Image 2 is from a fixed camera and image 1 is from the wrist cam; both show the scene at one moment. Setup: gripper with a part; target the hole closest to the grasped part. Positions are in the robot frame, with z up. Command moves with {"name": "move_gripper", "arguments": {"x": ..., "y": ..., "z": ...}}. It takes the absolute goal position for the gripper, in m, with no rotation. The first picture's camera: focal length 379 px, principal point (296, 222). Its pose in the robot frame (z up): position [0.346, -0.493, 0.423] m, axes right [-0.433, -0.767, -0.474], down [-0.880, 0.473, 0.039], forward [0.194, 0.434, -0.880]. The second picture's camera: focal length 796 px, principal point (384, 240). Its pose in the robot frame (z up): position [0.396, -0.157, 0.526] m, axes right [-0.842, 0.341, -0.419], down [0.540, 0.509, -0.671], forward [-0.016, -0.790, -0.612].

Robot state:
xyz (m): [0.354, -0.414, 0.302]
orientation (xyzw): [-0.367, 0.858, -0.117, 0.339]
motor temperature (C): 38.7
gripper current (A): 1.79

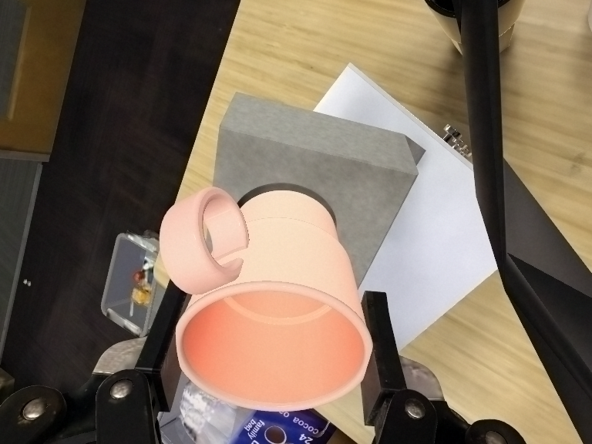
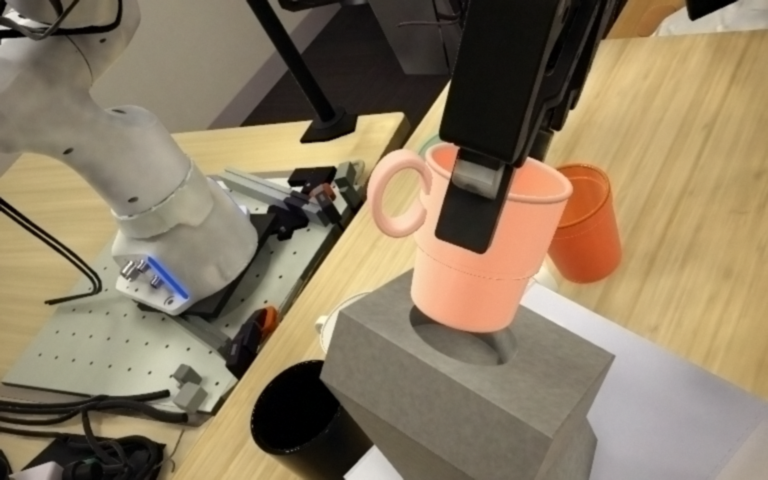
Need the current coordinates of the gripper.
[0.354, -0.414, 0.302]
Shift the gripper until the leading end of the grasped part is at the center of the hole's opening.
{"name": "move_gripper", "arguments": {"x": 0.359, "y": -0.410, "z": 0.292}}
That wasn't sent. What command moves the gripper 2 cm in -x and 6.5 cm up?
{"name": "move_gripper", "arguments": {"x": 0.334, "y": -0.414, "z": 0.367}}
